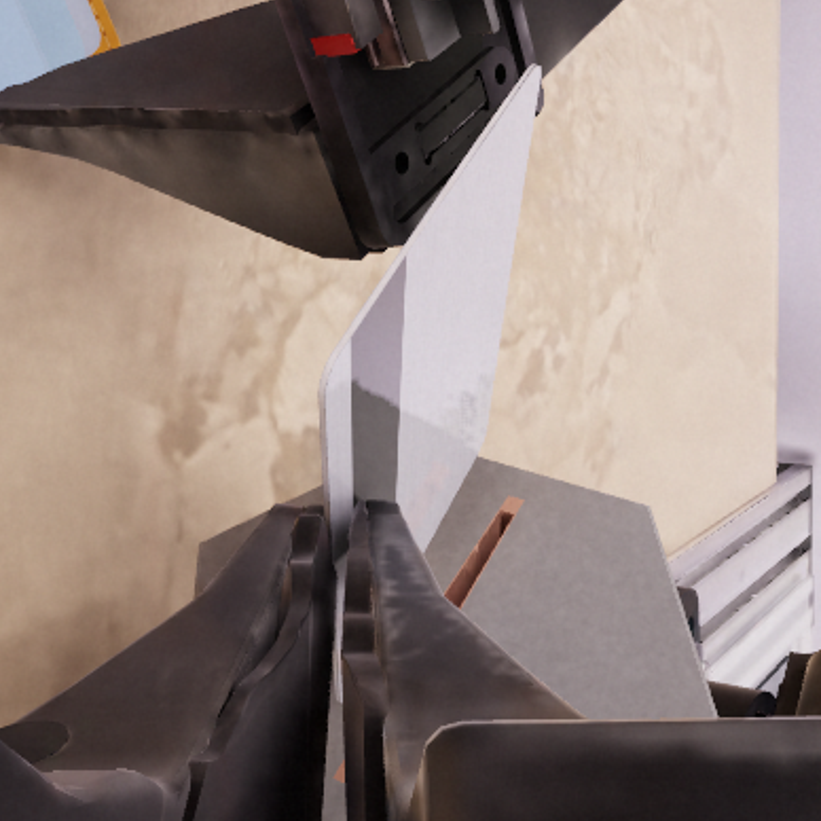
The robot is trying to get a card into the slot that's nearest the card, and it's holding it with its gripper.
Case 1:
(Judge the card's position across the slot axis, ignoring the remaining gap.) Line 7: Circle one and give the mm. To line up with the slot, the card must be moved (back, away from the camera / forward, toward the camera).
Forward, toward the camera, 5.6 mm
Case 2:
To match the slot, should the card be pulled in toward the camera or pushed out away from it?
Pulled in
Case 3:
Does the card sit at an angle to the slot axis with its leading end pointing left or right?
Left
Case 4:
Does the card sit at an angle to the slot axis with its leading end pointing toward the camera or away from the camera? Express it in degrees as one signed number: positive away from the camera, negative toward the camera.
16
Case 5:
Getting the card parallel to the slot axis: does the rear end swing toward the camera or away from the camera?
Away
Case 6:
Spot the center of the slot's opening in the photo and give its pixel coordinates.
[438, 623]
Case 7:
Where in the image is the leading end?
[416, 563]
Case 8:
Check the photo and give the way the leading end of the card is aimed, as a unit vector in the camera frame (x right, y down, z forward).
[-0.06, 0.60, 0.79]
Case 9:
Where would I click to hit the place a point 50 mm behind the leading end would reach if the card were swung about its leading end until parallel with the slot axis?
[403, 314]
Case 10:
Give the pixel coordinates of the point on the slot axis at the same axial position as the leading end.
[437, 588]
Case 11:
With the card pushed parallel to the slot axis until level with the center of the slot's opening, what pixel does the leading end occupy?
[417, 598]
